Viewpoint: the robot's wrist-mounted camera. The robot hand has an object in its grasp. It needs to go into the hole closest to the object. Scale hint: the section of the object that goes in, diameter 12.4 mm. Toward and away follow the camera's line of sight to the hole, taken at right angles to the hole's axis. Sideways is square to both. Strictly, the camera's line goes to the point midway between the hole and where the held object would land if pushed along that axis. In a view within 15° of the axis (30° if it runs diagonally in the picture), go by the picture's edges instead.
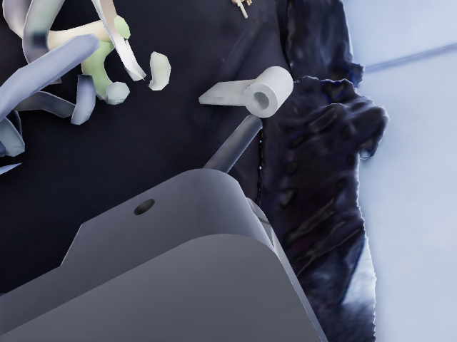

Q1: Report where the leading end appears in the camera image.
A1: (253, 122)
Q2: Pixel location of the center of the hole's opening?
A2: (260, 101)
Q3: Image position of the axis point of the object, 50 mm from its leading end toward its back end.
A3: (217, 167)
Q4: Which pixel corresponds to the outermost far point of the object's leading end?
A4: (248, 127)
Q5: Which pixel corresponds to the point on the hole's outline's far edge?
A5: (254, 107)
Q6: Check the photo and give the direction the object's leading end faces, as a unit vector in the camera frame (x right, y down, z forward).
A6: [0.46, -0.61, 0.64]
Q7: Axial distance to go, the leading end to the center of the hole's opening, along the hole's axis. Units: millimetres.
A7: 13.3 mm
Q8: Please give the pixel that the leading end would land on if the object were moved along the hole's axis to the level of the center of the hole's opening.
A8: (261, 113)
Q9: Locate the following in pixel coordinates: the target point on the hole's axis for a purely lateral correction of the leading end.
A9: (251, 110)
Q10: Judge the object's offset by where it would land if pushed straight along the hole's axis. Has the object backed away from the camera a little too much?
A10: Yes
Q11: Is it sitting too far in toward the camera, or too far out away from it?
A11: Too far out away from it
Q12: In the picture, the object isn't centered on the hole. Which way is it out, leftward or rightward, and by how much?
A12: Rightward, 6.6 mm
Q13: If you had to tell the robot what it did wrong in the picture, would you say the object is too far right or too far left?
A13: I'd say it's too far right.
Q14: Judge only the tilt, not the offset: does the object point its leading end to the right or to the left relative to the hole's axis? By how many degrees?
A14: Left, 1°
